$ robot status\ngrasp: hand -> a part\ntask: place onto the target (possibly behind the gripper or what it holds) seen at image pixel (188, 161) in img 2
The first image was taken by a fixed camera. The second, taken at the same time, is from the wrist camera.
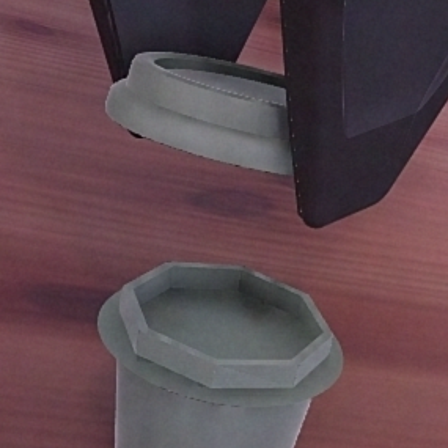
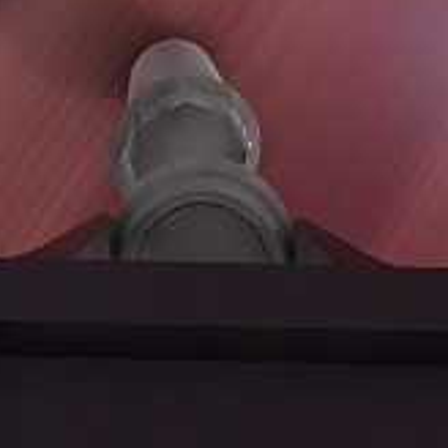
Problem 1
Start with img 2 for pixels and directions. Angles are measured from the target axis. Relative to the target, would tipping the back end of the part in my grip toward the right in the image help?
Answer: Yes

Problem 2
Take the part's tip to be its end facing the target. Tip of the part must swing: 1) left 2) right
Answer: 1

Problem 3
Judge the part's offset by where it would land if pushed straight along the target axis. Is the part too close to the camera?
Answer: No.

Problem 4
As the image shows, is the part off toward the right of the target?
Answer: No

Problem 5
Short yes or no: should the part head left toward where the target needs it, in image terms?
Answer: No

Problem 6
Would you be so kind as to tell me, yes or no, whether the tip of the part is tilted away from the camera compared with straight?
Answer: Yes

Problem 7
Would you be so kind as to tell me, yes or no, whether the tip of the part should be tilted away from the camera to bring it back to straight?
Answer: No

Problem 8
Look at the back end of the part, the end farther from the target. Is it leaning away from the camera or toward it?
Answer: Toward it
